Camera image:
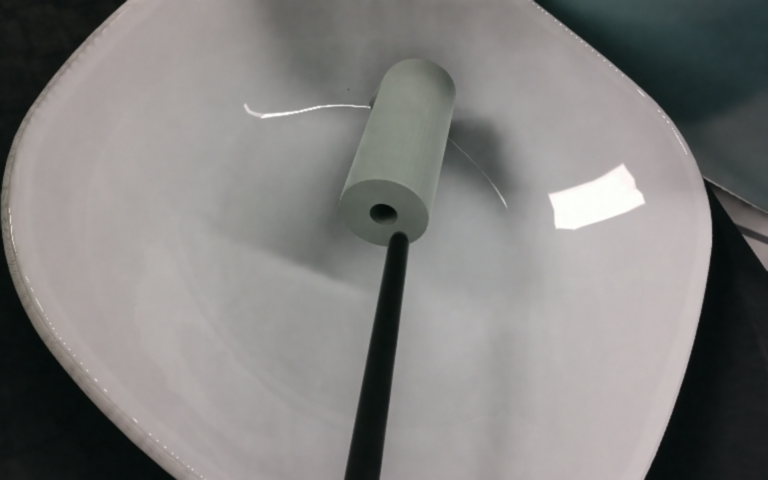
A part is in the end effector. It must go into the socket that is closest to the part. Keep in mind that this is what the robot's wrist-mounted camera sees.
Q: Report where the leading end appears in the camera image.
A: (400, 235)

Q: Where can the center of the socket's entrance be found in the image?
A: (383, 214)

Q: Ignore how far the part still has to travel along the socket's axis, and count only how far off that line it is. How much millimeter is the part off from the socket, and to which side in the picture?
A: 3.9 mm to the right

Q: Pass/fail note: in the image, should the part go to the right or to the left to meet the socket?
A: To the left

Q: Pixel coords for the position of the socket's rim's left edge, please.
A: (369, 210)

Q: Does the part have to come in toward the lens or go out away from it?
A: in

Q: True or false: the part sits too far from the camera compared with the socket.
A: True

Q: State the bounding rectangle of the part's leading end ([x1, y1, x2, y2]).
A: [390, 228, 410, 242]

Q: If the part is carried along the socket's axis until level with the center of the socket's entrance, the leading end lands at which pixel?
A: (403, 225)

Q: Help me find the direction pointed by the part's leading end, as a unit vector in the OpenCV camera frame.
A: [0.13, -0.69, 0.71]

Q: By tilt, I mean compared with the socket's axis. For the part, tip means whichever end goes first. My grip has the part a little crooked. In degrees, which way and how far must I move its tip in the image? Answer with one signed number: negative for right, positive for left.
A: -4°

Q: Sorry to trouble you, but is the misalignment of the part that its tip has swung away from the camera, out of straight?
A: Yes

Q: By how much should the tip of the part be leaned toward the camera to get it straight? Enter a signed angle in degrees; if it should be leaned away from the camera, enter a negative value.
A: 2°

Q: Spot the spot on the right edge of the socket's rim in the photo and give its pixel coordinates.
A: (397, 218)
